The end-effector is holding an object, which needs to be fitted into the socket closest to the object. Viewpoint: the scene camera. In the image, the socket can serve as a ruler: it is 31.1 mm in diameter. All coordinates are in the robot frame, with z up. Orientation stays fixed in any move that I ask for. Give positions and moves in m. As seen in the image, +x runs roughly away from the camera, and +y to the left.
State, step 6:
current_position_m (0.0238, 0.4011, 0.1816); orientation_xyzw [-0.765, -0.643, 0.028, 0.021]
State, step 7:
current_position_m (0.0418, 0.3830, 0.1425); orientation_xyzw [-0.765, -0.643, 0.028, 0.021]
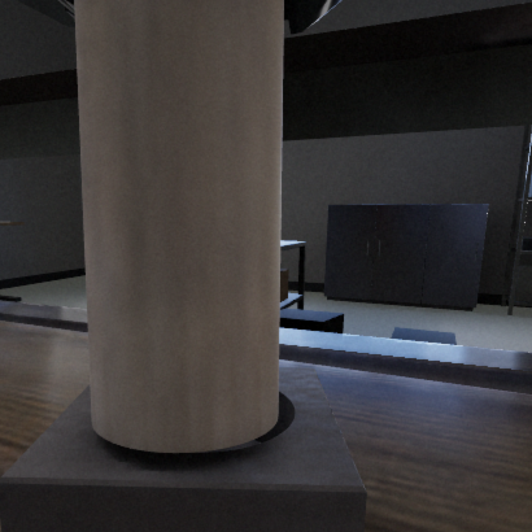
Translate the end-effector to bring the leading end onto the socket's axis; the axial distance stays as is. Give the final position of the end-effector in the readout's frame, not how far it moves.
(0.0474, 0.3802, 0.1425)
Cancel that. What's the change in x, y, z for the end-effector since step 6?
(0.0180, -0.0181, -0.0391)
